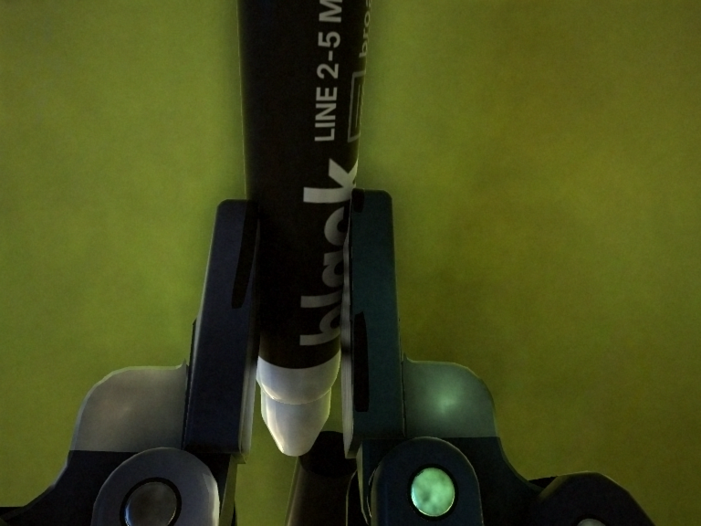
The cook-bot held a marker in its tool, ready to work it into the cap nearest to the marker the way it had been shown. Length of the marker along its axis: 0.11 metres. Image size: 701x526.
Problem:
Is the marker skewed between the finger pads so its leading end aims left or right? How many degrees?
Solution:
1° right
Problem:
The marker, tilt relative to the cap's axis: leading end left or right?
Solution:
right
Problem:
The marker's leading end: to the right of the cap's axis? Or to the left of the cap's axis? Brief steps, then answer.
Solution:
Leading end at (295, 441), cap at (331, 453)
Gap along the axis ≈ 5.1 mm
Pushed straight in, it lands at (293, 459)
Its miss has a component of 36.7 px left
Scale that way ≈ 4.37 px/mm
Offset = 36.7 / 4.37 = 8.4 mm
Answer: left
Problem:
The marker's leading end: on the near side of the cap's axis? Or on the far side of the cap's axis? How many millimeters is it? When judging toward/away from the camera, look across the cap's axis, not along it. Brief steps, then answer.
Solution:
Leading end at (295, 441), cap at (331, 453)
Gap along the axis ≈ 5.1 mm
Pushed straight in, it lands at (293, 459)
Its miss has a component of 9.0 px to the near side
Scale that way ≈ 3.23 px/mm
Offset = 9.0 / 3.23 = 2.8 mm
Answer: 2.8 mm to the near side
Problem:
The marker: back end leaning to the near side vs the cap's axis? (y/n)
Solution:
yes
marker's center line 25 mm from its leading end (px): (297, 352)
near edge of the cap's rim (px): (329, 478)
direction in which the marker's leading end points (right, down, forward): [-0.07, 0.87, 0.48]
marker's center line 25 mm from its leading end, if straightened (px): (304, 343)
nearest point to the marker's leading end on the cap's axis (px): (333, 436)
